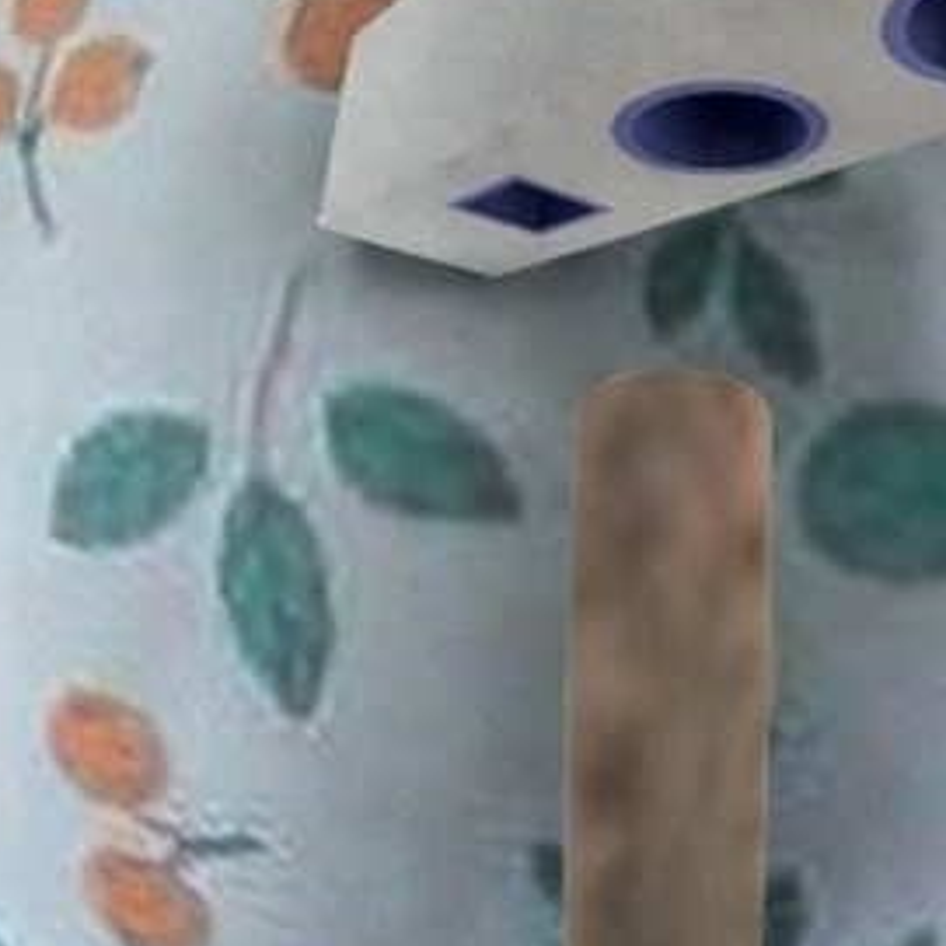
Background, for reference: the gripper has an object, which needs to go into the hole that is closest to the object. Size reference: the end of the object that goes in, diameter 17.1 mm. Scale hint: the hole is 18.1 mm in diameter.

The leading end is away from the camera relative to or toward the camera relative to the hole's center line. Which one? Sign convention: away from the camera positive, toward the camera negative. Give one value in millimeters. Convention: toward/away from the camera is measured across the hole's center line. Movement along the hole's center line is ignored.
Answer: -3.3
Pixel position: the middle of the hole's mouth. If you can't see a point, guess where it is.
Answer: (720, 133)
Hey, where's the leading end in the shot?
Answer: (674, 370)
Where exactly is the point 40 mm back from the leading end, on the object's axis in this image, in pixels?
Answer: (665, 811)
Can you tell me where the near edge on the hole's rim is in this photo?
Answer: (722, 91)
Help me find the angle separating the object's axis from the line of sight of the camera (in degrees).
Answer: 80 degrees
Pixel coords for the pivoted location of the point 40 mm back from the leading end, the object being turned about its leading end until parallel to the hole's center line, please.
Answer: (667, 811)
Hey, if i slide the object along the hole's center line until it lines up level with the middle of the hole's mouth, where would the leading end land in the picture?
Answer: (678, 119)
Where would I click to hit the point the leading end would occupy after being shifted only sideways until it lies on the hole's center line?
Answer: (721, 377)
